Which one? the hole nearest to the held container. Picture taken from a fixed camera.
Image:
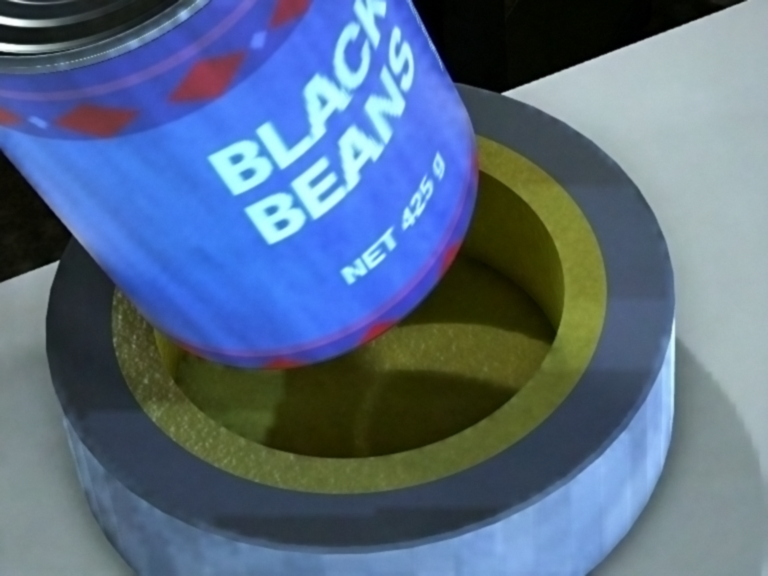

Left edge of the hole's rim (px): (153, 322)
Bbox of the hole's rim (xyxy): [153, 146, 564, 458]
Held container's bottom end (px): (293, 195)
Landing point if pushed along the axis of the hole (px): (301, 247)
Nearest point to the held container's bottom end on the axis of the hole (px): (351, 242)
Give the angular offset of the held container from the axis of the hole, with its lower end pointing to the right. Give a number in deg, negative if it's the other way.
13
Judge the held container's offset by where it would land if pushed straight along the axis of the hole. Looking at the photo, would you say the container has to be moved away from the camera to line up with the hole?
No
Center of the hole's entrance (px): (357, 294)
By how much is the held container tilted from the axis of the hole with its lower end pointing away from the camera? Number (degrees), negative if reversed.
13
